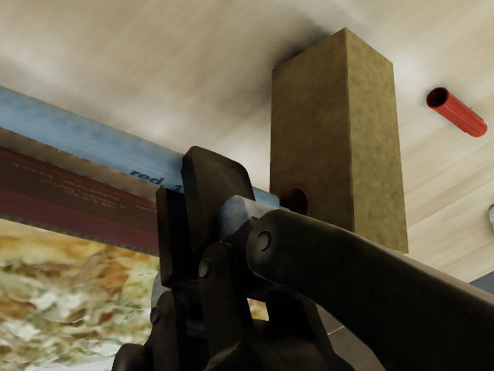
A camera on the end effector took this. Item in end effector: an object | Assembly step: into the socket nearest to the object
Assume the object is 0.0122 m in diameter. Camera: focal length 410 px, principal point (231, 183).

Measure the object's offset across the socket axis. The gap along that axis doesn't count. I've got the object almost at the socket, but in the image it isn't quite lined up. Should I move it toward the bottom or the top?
top
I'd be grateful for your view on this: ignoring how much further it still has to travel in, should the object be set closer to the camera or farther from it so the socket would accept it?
farther
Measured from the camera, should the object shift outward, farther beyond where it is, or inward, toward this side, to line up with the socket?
Outward
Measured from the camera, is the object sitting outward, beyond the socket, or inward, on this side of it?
Inward
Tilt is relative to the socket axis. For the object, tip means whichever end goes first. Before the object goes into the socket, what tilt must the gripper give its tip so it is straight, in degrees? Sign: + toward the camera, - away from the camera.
-4°
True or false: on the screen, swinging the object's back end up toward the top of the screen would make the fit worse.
True
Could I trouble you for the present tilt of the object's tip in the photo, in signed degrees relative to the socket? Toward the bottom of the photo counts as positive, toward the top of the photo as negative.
+3°
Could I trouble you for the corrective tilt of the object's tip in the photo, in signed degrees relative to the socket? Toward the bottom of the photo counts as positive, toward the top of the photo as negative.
-3°
